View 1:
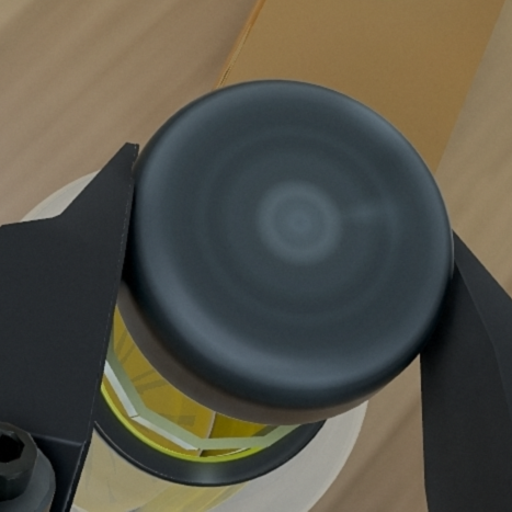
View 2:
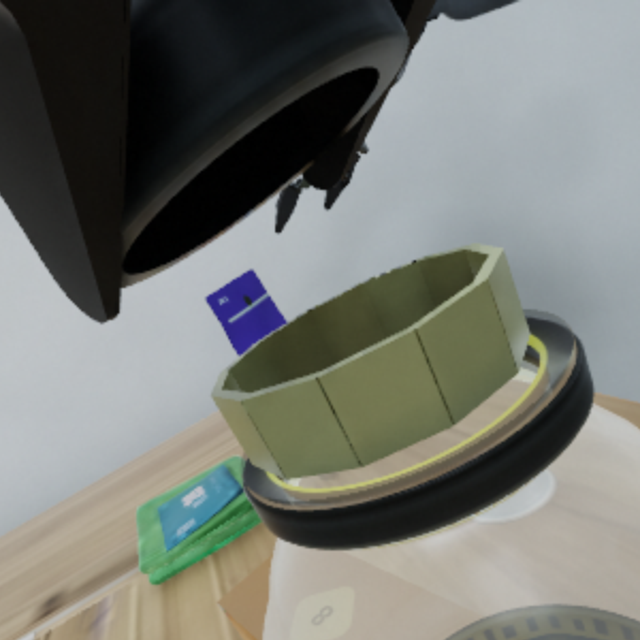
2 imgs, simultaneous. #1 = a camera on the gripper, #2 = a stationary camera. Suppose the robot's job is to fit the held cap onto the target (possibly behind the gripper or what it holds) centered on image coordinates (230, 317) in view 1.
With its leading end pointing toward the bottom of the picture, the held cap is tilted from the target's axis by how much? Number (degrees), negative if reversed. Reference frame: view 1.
+9.8

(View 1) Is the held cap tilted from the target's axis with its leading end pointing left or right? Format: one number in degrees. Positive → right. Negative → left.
-0.7

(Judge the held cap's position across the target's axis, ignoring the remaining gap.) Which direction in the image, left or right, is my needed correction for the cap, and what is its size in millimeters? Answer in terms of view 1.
Left, 1.9 mm

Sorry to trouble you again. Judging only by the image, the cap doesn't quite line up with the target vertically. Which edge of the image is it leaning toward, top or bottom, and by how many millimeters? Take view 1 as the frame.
Top, 5.4 mm

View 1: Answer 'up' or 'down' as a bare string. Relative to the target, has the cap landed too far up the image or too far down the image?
up
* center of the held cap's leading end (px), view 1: (272, 259)
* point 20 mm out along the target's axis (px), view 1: (261, 300)
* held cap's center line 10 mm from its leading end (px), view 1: (292, 232)
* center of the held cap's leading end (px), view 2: (248, 183)
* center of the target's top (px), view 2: (346, 317)
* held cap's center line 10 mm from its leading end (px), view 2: (191, 95)
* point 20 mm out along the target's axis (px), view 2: (262, 134)
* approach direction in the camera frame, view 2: [0.45, 0.80, 0.39]
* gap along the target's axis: 17.2 mm
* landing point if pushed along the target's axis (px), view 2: (316, 324)
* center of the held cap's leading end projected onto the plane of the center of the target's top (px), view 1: (244, 278)

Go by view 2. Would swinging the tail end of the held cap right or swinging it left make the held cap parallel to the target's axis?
right

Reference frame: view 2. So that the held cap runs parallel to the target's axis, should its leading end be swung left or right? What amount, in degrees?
7.8 degrees left
